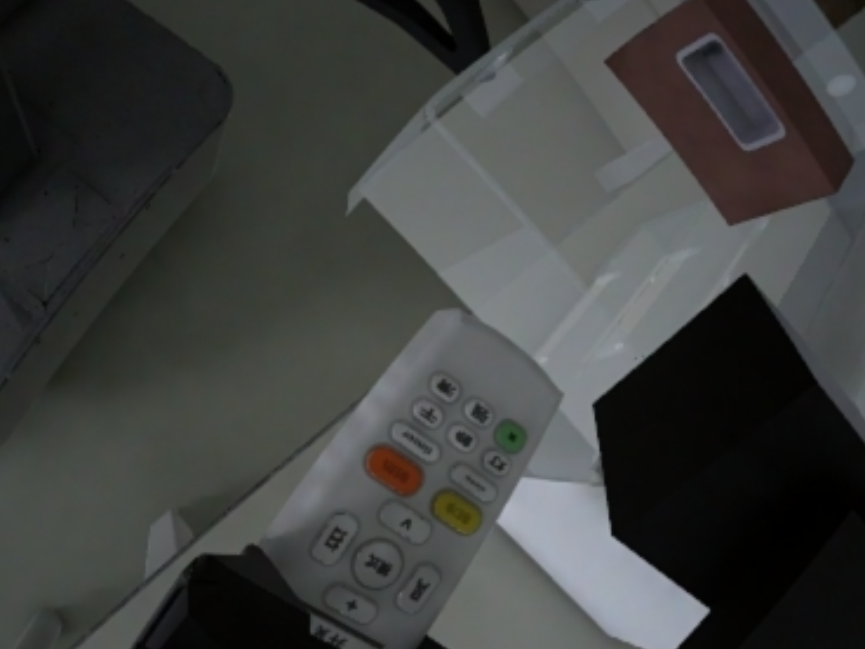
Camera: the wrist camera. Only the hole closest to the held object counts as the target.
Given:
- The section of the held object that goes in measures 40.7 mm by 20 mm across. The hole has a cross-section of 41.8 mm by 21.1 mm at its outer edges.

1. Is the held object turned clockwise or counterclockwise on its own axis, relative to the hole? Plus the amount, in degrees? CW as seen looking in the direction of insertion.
Clockwise, 3°
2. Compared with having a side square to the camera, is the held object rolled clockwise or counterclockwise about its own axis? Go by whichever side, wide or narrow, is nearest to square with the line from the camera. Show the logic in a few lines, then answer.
Across its leading end, its midline runs from (466, 313) to (542, 375)
Square to the camera, that would run from (462, 316) to (548, 374)
So it's rolled about 22° clockwise
Answer: Clockwise
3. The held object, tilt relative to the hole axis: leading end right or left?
Left
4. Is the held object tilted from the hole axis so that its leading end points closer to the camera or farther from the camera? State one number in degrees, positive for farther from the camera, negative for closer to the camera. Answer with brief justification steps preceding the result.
If it were straight, the held object would be seen about 65° from end-on
It's seen about 76° from end-on
Its rear end leans 76 - 65 = 11° farther from the camera, so its leading end points closer to the camera
Answer: -11
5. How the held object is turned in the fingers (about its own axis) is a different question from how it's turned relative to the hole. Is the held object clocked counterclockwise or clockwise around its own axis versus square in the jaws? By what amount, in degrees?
Clockwise, 2°
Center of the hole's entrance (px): (731, 93)
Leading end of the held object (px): (505, 345)
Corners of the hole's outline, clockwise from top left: (679, 60), (716, 37), (782, 130), (743, 146)
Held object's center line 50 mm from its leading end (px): (400, 502)
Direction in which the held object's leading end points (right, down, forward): [0.56, -0.83, 0.04]
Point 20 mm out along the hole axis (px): (709, 117)
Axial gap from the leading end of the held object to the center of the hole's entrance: 143.6 mm
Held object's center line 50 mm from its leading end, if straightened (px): (380, 483)
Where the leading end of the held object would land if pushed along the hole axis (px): (732, 93)
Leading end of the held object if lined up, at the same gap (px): (504, 344)
